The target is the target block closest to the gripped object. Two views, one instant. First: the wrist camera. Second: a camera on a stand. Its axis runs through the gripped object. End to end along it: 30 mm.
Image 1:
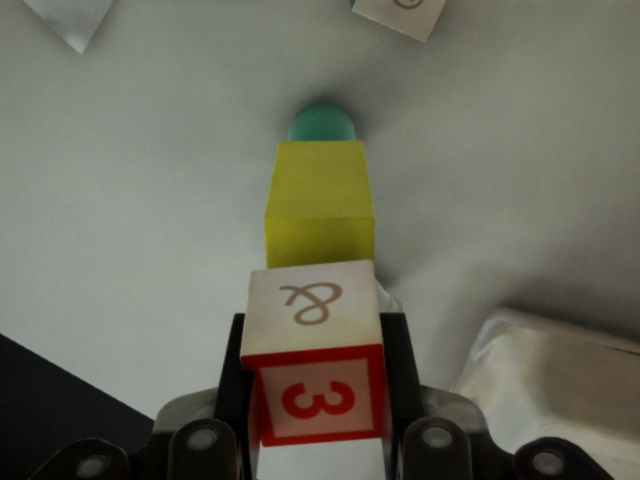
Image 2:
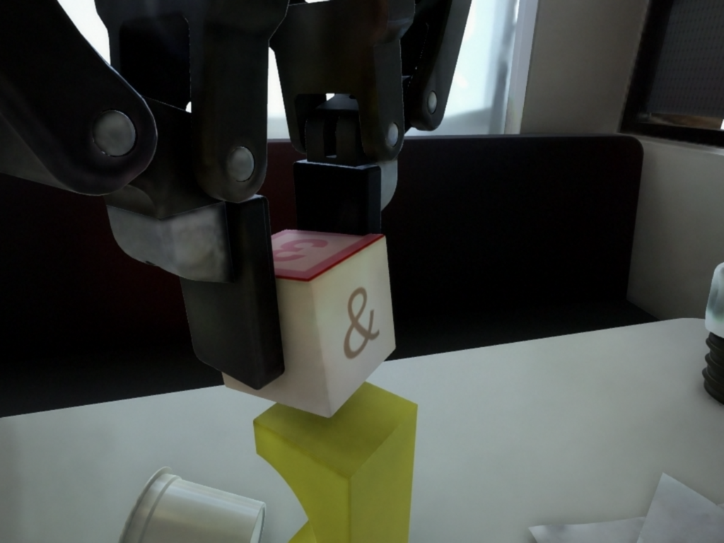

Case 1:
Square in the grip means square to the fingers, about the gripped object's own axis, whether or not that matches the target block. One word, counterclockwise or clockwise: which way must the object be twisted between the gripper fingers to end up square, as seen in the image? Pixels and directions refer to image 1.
clockwise
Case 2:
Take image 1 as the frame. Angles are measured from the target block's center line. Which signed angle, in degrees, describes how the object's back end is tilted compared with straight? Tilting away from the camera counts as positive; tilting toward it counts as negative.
+7°
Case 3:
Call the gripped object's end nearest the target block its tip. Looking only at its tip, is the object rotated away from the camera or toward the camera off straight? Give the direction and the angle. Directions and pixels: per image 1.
Toward the camera, 7°
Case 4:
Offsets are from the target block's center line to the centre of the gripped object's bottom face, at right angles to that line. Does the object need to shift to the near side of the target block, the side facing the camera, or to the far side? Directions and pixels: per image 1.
near
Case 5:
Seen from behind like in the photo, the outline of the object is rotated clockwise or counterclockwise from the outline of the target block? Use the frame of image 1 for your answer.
counterclockwise
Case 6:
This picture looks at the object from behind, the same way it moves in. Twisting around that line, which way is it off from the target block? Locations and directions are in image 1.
Counterclockwise.
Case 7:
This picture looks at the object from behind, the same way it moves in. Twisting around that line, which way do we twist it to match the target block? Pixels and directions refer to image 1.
Clockwise.
